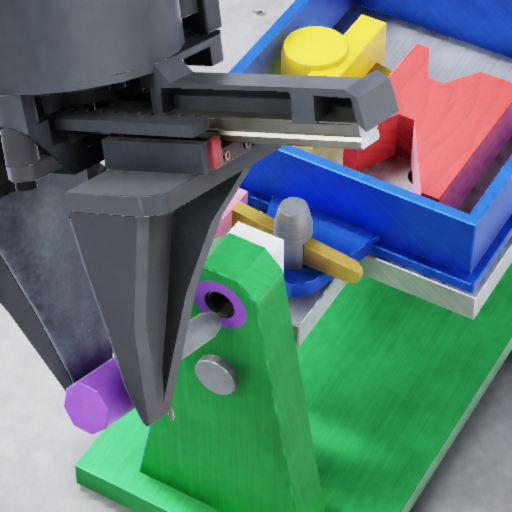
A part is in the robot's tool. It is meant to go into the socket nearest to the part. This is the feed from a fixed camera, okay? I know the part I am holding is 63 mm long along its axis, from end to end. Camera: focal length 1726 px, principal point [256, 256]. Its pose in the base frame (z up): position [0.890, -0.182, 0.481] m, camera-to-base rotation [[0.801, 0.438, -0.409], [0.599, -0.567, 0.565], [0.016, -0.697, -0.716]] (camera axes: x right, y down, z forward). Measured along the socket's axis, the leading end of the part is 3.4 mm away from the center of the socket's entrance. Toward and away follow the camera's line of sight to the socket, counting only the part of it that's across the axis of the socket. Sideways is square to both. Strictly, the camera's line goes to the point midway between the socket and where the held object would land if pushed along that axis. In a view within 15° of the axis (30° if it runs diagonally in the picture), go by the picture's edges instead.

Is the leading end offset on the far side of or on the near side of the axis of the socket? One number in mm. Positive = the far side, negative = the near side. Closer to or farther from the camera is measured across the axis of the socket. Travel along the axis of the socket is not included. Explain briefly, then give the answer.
Leading end at [213, 320], socket at [219, 304]
Gap along the axis ≈ 3.4 mm
Pushed straight in, it lands at [219, 312]
Its miss has a component of 6.8 px to the far side
Scale that way ≈ 1.99 px/mm
Offset = 6.8 / 1.99 = 3.4 mm
=> 3.4
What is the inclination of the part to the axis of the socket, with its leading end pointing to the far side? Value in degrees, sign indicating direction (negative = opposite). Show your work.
If it were straight, the part would be seen about 55° from end-on
It's seen about 40° from end-on
Its back end leans 55 - 40 = 15° to the near side, so its leading end points to the far side
=> 15
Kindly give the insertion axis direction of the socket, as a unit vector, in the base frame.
[-0.13, 0.99, 0.01]
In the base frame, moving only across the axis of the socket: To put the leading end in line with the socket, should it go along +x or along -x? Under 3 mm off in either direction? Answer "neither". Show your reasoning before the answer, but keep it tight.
Move right ≈ -1.5 mm, along [0.90, 0.13, -0.41]
Move to the far side ≈ -3.4 mm, along [-0.41, -0.05, -0.91]
x: -1.5 × 0.9 + -3.4 × -0.41 = 0.0 mm
=> neither
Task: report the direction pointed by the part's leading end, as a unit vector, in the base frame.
[-0.06, 0.95, -0.32]
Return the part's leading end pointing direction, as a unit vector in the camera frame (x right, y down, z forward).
[0.51, -0.34, 0.79]
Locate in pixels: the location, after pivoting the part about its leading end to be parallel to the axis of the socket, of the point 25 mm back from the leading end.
[169, 378]
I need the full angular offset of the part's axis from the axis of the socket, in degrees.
20
